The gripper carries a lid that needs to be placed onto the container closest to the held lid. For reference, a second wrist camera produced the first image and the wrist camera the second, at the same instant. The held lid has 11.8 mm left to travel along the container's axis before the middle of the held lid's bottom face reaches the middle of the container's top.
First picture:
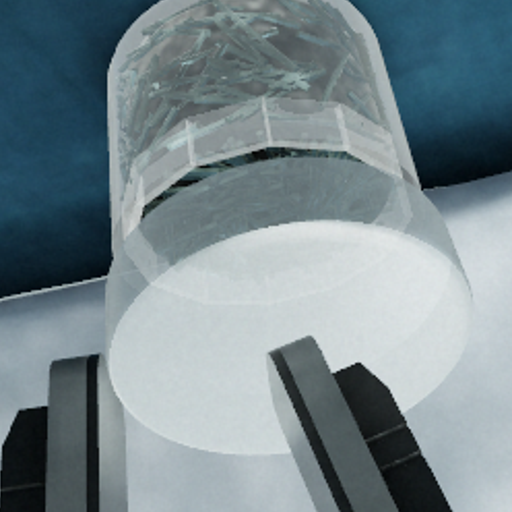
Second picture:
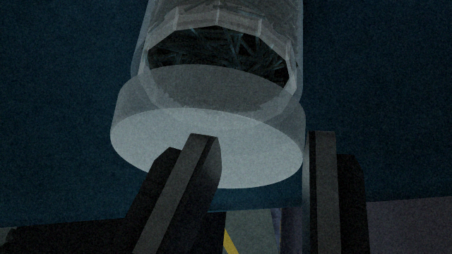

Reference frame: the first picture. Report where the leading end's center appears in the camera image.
x=282, y=288
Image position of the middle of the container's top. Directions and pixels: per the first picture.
x=270, y=232
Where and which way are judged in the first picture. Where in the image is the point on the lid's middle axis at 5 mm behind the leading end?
x=287, y=314
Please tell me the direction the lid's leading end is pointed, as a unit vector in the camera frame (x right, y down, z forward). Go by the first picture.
[-0.16, -0.64, 0.75]
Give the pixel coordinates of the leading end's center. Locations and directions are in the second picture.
x=211, y=116
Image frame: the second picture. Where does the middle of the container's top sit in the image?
x=216, y=82
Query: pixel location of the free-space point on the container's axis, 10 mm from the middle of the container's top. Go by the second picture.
x=213, y=108
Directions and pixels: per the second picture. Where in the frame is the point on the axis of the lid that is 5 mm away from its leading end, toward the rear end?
x=209, y=132
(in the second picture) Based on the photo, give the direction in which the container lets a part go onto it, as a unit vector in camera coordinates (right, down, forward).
[0.09, -0.79, 0.60]
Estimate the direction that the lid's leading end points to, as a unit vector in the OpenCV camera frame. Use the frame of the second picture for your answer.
[0.10, -0.89, 0.45]
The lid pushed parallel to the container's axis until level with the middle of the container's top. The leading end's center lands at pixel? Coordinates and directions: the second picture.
x=215, y=86
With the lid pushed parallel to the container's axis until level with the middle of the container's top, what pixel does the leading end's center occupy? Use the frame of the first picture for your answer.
x=272, y=226
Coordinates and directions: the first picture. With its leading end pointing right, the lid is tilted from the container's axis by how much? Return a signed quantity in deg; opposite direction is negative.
-1.6
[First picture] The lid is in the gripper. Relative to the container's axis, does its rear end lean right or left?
Right
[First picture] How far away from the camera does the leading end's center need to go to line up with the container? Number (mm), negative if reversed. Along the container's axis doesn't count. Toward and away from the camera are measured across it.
+2
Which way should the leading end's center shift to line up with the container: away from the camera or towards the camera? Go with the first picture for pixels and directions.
Away
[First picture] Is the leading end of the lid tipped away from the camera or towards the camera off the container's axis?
Away
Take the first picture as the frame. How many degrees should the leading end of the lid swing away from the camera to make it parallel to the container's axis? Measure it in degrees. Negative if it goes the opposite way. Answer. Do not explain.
-10.4
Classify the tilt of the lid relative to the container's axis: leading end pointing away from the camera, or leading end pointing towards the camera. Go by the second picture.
Towards
